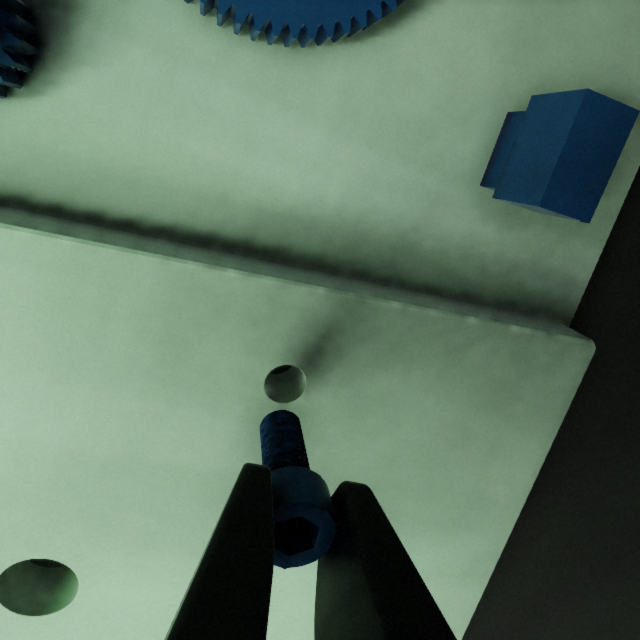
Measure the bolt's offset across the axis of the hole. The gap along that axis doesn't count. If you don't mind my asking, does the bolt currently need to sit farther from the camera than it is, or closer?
closer

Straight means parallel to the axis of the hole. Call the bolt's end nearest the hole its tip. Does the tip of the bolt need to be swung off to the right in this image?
No.

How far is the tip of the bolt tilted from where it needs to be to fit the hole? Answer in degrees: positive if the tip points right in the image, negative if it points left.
+3.9°

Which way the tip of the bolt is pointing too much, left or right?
It points too much to the right.

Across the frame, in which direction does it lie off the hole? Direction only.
left

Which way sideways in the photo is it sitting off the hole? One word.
left
